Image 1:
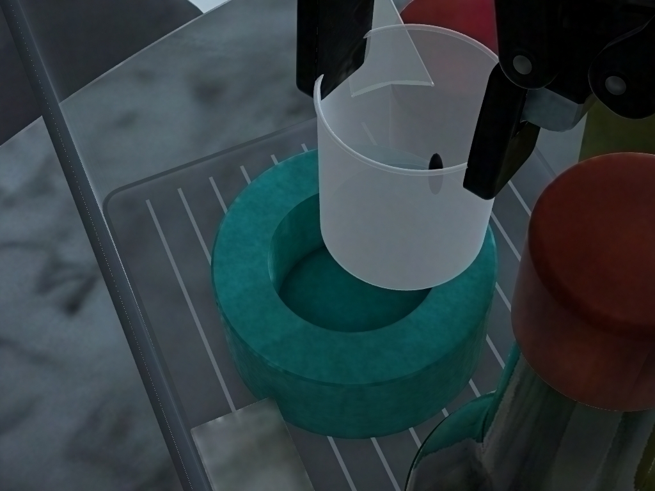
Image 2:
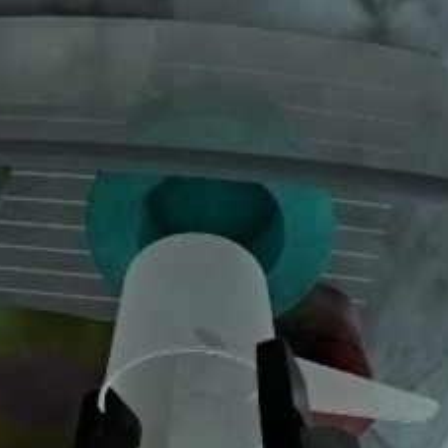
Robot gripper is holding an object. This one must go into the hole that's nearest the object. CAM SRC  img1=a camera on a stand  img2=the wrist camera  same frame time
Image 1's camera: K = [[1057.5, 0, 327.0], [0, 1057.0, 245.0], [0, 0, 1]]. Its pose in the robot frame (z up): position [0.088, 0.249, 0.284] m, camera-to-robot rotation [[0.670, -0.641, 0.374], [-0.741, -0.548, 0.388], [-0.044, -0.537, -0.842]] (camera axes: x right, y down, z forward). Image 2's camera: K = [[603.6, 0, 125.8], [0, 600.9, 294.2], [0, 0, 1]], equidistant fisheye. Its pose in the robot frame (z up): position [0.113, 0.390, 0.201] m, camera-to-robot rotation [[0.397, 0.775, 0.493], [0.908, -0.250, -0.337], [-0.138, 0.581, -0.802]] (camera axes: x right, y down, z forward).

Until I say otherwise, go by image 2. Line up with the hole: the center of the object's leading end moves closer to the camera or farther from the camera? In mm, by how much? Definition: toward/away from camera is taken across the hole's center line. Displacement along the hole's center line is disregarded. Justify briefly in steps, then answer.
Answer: Image 2: leading end at [195, 290], hole at [209, 235]
Image 1: leading end at [402, 223], hole at [353, 255]
Let g be the gap along the axis, d the offset away from image 2's camera, and s the offset to the right in image 2
s ≈ -3.4 mm
In image 2 it looks 17.1 mm out along the axis: 0.5 g + 0.87 d + 0.02 s = 17.1
In image 1 it looks 13.4 mm across the axis (right is positive): 0.91 d - 0.41 s = 13.4
Solving: g = 11.4 mm, d = 13.2 mm
Answer: Closer, 13.2 mm

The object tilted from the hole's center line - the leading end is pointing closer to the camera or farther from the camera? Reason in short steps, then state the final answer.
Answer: If it were straight, the object would be seen about 35° from end-on
It's seen about 40° from end-on
Its tail end leans 40 - 35 = 5° farther from the camera, so its leading end points closer to the camera
Answer: Closer

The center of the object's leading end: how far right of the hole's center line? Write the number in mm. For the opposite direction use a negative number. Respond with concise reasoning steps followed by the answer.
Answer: Leading end at [195, 290], hole at [209, 235]
Gap along the axis ≈ 11.5 mm
Pushed straight in, it lands at [197, 269]
Its miss has a component of 10.6 px left
Scale that way ≈ 3.15 px/mm
Offset = 10.6 / 3.15 = 3.4 mm
Answer: -3.4

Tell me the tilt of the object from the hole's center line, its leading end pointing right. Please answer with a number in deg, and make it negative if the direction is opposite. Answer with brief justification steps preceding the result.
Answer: Leading end at [195, 290]
30 mm back along its center line: [193, 360]
If it were straight, that would be at [190, 354]
The difference has a component of 3.3 px right
At about 3.71 px/mm, that's 3.3 / 3.71 = 0.9 mm
Its tail end leans asin(0.9 / 30) = 2° that way, so its leading end points left
Answer: -2
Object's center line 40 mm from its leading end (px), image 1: [414, 121]
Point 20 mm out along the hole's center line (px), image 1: [351, 215]
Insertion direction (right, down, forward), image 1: [0.04, 0.54, 0.84]
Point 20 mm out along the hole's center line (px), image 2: [208, 270]
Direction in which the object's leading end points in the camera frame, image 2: [0.11, -0.64, 0.76]
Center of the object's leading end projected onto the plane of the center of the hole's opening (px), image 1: [401, 246]

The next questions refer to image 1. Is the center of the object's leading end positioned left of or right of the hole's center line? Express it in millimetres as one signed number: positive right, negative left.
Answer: 13.3

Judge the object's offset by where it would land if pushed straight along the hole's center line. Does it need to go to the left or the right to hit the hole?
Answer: left
